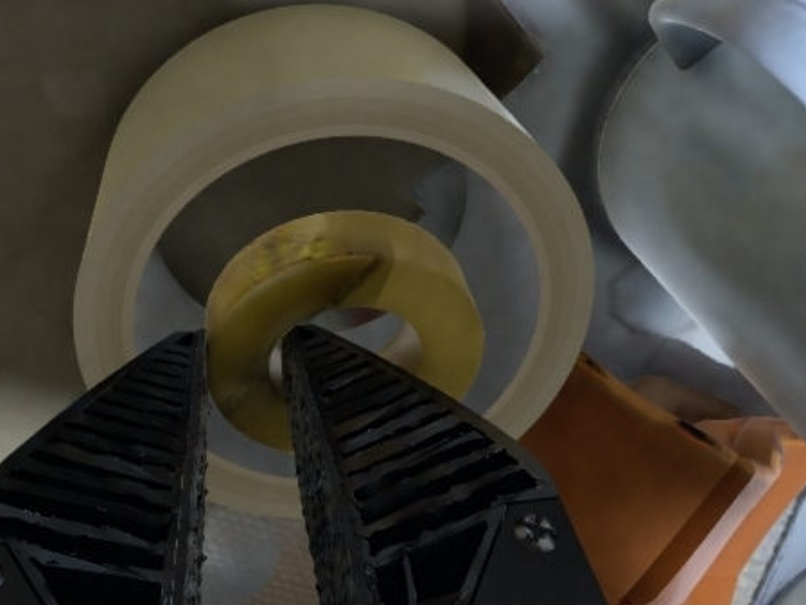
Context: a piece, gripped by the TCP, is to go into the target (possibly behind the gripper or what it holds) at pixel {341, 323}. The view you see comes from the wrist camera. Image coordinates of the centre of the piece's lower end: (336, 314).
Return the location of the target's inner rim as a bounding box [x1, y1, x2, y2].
[132, 135, 540, 479]
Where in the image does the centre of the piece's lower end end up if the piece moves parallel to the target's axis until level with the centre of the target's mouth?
(333, 302)
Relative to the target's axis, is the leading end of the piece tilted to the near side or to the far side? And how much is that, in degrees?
near side, 8 degrees
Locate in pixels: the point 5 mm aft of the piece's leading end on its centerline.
(340, 335)
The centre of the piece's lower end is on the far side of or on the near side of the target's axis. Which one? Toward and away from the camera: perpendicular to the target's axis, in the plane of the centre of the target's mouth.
near side
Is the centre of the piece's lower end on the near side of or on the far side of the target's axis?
near side
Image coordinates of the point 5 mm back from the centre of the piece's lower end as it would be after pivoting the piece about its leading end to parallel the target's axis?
(340, 331)
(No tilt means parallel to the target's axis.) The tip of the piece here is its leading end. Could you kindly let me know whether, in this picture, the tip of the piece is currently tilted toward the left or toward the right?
The tip is tilted toward the right.
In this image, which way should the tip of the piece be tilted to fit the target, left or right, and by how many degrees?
Left, 2 degrees
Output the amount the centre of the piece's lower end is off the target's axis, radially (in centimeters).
0.50 cm
